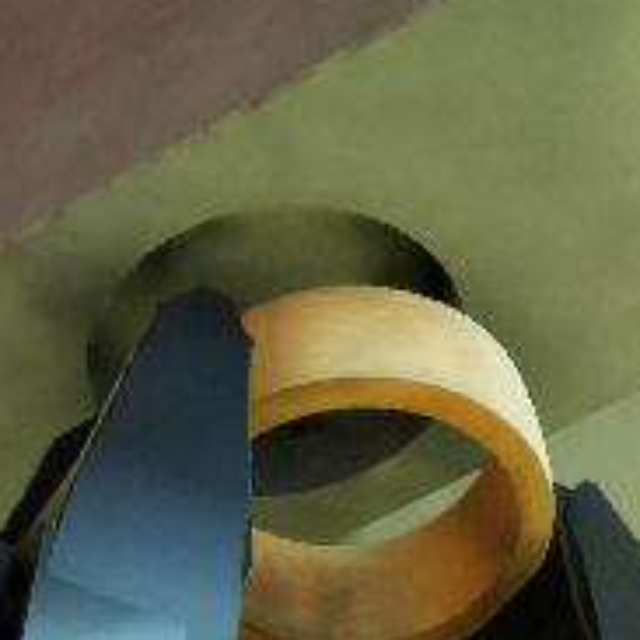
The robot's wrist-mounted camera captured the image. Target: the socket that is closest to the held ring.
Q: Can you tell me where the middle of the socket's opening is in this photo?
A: (280, 362)
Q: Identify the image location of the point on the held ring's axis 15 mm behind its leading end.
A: (355, 536)
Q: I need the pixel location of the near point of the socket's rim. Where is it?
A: (248, 209)
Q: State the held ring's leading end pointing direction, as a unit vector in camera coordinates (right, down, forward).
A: [-0.08, -0.55, 0.83]
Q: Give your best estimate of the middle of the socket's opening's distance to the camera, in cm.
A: 15.3 cm
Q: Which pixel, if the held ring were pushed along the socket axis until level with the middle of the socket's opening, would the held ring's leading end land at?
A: (334, 389)
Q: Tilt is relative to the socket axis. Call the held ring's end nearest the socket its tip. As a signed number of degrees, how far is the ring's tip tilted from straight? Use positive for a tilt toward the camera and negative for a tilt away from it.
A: -4°
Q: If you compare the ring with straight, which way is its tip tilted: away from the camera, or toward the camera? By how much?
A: Away from the camera, 4 degrees
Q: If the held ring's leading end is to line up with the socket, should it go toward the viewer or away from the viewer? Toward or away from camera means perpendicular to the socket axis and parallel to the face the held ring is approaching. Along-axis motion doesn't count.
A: toward
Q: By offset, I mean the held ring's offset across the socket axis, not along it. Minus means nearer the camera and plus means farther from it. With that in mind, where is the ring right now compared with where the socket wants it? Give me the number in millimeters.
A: +6 mm
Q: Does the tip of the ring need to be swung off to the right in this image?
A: No.
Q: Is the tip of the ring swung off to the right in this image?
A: Yes.
